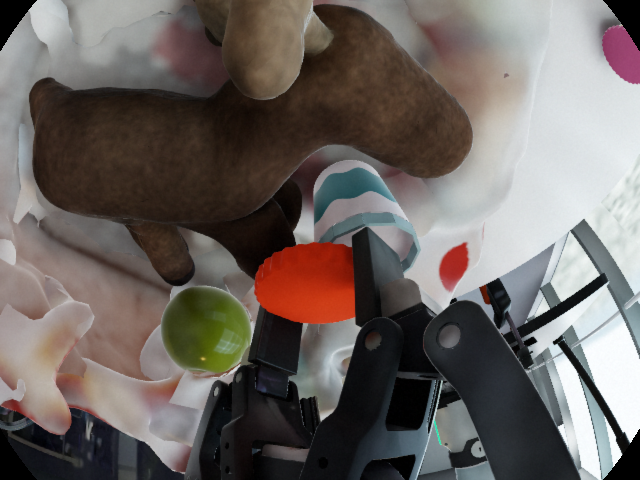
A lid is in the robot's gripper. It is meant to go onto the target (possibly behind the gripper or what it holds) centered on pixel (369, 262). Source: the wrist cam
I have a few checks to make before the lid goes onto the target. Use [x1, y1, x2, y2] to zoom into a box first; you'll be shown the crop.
[160, 70, 500, 410]
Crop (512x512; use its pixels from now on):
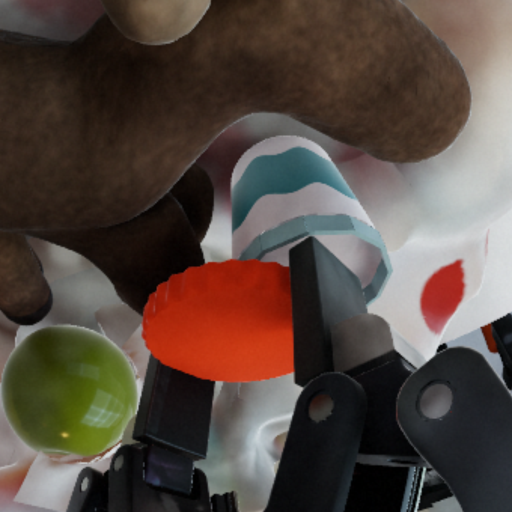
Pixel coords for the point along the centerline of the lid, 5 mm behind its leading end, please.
x=240, y=335
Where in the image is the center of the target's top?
x=315, y=289
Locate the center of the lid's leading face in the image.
x=239, y=320
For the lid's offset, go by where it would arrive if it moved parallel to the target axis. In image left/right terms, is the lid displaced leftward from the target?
Yes
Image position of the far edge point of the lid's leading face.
x=254, y=360
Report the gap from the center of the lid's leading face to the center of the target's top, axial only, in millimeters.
4
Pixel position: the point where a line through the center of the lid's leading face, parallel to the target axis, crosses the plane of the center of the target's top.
x=238, y=307
